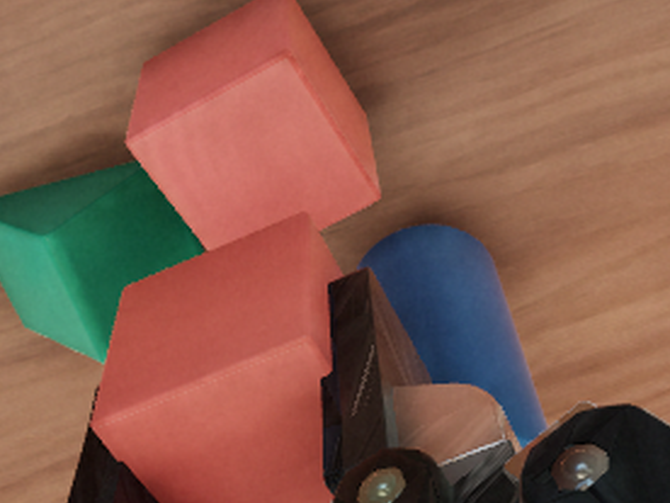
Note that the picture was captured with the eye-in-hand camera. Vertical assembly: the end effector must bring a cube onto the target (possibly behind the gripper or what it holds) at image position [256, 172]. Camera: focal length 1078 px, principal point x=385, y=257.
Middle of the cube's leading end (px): x=261, y=325
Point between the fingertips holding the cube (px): x=267, y=373
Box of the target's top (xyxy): [120, 49, 384, 281]
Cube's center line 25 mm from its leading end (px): x=259, y=444
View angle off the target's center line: 29 degrees
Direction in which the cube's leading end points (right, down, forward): [-0.09, -0.54, 0.84]
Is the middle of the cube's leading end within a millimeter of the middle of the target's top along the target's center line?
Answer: No
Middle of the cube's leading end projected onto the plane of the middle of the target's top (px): x=261, y=237
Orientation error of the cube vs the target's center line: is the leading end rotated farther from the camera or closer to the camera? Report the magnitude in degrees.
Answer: Farther, 1 degree
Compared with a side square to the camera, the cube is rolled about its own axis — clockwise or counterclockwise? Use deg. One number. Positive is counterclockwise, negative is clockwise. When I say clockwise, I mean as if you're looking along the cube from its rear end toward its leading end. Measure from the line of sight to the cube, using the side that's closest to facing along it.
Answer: +27
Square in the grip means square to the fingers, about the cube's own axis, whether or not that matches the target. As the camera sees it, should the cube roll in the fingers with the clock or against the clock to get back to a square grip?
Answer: against the clock
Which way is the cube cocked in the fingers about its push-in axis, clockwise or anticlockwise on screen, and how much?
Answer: clockwise, 2°
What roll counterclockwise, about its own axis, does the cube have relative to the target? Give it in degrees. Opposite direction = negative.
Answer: -5
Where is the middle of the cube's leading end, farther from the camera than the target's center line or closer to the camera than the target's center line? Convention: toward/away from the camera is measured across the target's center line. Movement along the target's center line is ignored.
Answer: Farther
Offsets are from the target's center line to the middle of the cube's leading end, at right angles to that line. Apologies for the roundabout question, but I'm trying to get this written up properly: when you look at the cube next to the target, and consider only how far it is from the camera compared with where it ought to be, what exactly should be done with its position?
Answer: Move it closer to the camera
